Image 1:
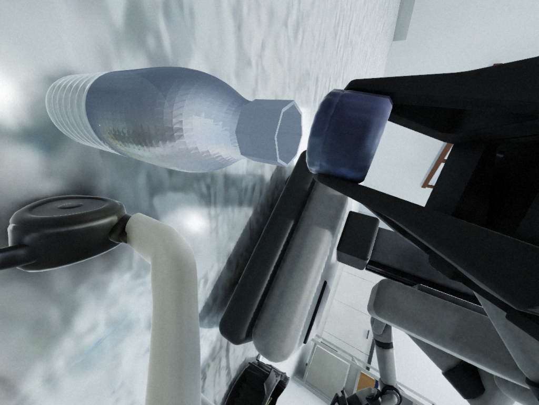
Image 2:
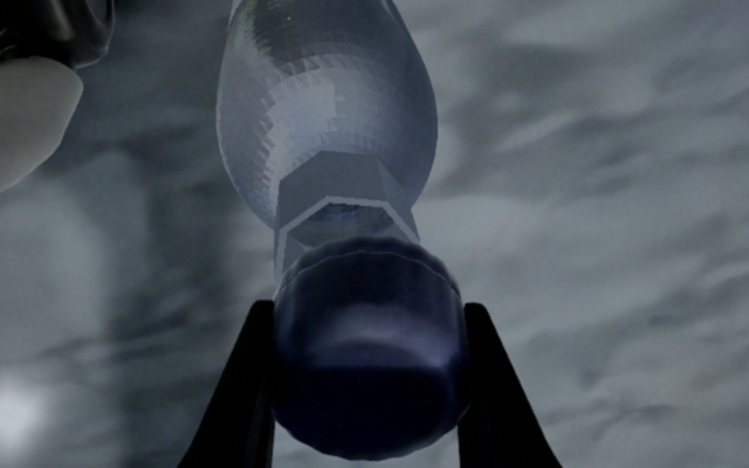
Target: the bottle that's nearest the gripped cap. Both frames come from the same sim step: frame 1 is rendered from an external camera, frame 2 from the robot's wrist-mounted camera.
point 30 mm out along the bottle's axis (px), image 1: (358, 143)
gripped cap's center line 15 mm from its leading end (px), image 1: (354, 140)
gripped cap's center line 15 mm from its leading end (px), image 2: (368, 361)
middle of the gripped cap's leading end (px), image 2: (367, 303)
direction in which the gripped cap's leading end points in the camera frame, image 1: [-0.88, -0.33, 0.35]
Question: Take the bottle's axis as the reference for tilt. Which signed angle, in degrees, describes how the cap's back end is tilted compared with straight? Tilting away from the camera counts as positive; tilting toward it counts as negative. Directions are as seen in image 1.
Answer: +4°
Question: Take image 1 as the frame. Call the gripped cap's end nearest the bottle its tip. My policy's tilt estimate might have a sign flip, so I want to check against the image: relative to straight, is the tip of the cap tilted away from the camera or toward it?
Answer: The tip is tilted toward the camera.
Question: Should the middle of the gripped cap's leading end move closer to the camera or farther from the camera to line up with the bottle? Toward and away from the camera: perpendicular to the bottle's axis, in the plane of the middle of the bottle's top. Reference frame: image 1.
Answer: closer
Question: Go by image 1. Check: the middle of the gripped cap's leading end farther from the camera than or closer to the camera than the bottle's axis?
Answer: farther
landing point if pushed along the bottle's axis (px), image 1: (293, 130)
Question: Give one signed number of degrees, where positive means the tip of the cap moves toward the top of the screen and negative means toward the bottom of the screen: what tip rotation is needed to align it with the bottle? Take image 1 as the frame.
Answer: -6
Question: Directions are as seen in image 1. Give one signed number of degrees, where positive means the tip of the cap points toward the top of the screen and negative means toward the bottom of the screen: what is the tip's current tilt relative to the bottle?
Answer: 6
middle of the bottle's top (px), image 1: (290, 135)
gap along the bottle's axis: 13 mm
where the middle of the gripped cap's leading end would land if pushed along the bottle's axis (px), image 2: (361, 267)
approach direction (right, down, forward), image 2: [-0.10, -0.50, 0.86]
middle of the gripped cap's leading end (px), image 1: (319, 133)
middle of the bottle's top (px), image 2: (347, 260)
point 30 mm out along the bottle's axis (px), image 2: (360, 356)
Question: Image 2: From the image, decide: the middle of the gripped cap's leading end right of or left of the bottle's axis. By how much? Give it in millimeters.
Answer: 3 mm right
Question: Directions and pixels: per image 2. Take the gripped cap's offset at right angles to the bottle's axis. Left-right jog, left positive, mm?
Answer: 3 mm
